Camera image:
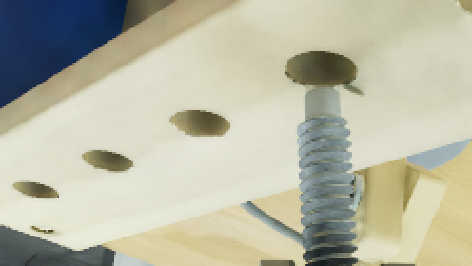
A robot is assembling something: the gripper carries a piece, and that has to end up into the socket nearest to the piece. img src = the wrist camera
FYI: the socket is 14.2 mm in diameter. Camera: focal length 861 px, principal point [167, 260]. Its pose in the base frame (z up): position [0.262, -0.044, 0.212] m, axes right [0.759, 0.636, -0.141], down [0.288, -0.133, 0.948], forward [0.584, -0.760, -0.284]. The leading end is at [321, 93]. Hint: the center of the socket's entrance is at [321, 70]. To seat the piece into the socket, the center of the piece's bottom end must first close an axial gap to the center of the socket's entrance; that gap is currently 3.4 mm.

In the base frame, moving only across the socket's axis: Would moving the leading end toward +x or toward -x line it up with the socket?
-x
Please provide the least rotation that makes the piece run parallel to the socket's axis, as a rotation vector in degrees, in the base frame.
[3, -9, 0]
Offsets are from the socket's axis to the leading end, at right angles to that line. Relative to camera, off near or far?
Far
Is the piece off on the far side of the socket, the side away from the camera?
Yes
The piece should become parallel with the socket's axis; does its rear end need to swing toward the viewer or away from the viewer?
toward
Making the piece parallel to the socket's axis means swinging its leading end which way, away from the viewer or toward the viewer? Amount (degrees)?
away, 5°
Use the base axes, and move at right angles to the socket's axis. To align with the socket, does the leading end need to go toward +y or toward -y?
+y
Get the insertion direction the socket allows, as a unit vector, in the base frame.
[0.00, 0.00, -1.00]
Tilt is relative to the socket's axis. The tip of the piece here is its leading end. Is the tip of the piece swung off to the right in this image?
No.
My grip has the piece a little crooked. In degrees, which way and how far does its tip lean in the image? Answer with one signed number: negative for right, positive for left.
8°
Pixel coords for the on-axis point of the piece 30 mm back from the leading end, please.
[328, 233]
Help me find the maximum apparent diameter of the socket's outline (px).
71 px
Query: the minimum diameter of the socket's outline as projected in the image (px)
36 px
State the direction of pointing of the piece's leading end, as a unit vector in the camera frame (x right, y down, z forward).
[-0.01, -0.97, 0.22]
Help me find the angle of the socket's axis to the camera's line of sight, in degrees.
60°
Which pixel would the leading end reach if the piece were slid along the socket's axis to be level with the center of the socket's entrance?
[322, 79]
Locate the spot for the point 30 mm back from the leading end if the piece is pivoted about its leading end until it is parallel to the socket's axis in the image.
[307, 229]
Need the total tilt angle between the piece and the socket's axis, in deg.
9°
